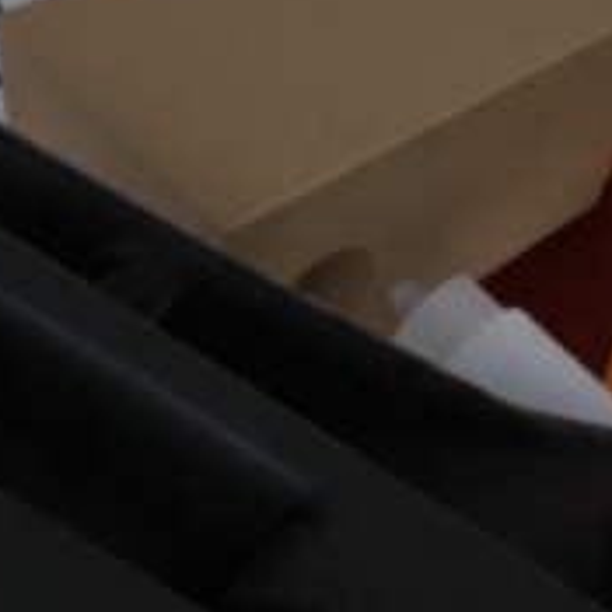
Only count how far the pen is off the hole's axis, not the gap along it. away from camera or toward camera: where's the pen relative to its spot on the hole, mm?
away from camera, 4.0 mm
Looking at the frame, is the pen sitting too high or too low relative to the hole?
Too high
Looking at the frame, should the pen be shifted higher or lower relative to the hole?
Lower
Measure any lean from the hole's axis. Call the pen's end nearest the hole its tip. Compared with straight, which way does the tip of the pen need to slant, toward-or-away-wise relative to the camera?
Away from the camera
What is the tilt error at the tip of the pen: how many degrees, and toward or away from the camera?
4° toward the camera
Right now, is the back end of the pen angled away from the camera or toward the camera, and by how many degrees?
Away from the camera, 4 degrees
